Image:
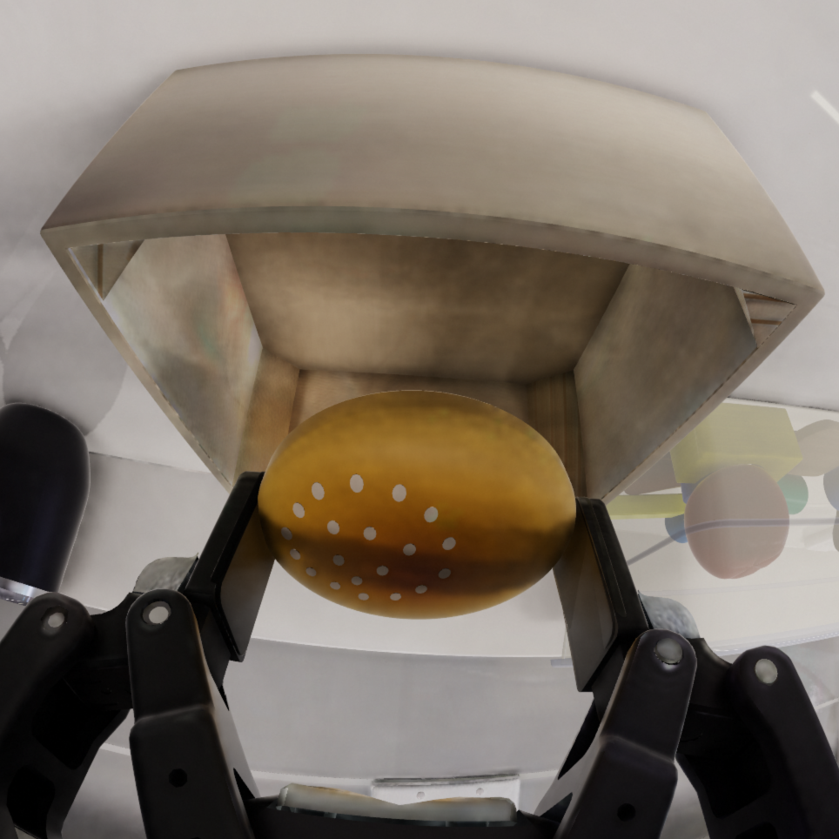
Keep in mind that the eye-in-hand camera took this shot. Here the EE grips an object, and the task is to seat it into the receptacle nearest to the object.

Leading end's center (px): [416, 508]
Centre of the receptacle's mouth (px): [422, 436]
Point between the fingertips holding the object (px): [418, 500]
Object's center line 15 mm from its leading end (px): [413, 564]
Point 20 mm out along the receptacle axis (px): [418, 515]
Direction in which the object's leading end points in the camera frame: [0.07, -0.69, 0.72]
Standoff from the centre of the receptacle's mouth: 19 mm
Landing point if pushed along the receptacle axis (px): [420, 433]
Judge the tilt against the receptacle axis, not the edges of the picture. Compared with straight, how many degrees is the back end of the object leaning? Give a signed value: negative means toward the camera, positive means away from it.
-22°
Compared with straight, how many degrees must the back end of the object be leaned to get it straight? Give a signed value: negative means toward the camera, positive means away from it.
+22°
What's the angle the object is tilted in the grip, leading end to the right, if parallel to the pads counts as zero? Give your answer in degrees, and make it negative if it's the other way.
0
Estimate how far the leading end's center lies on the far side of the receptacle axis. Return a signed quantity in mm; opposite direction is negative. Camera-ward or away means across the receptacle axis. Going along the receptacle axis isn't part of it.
-2
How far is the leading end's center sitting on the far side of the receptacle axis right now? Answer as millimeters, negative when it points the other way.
-2
